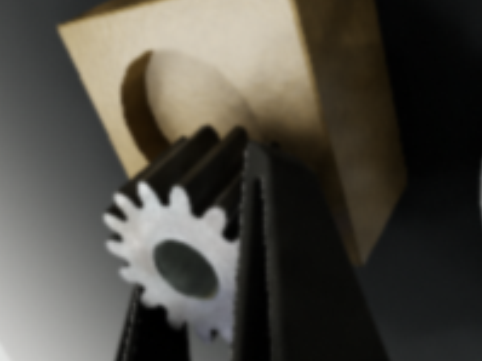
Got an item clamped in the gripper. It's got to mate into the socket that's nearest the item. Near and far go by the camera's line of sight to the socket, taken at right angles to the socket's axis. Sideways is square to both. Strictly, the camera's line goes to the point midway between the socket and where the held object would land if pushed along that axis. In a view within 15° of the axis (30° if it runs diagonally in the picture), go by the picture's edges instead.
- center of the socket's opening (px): (188, 133)
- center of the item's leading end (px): (239, 202)
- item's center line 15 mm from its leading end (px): (209, 240)
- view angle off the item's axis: 45°
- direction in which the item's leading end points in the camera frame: [0.51, -0.48, 0.72]
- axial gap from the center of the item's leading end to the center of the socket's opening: 0.0044 m
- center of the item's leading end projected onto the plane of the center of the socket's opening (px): (249, 191)
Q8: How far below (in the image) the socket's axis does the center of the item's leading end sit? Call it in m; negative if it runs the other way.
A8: 0.0208
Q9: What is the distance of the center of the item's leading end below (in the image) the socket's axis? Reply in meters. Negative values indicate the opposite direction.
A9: 0.0208
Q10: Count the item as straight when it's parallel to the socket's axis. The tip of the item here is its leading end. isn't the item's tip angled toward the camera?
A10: no
